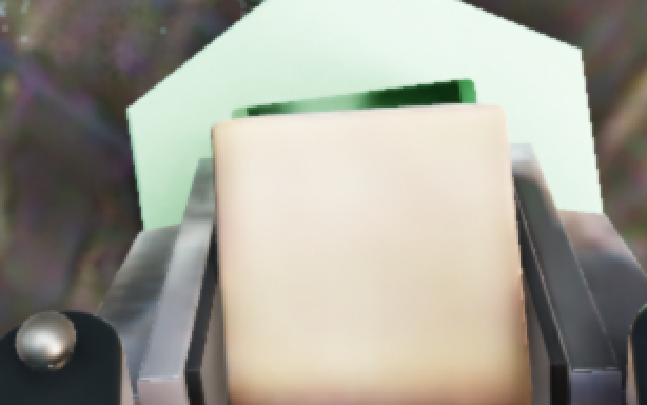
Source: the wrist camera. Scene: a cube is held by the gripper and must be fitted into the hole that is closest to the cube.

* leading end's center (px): (366, 219)
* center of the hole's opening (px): (367, 211)
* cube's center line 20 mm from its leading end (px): (366, 240)
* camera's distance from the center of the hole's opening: 13.7 cm
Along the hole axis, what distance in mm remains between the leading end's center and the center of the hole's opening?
Hard to tell from nearly end-on: roughly 0 to 5 mm. A side view would settle it.
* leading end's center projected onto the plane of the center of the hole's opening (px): (365, 213)
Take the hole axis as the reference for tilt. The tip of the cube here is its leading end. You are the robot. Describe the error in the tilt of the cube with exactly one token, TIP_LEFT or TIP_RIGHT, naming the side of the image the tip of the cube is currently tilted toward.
TIP_RIGHT
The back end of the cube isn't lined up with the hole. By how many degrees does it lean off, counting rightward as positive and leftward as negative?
-2°
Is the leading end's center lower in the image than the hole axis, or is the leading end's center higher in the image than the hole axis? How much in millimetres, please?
0.4 mm lower
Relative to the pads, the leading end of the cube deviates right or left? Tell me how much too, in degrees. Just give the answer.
0°
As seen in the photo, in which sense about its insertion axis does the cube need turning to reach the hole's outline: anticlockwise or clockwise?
anticlockwise
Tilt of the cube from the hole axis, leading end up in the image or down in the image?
down
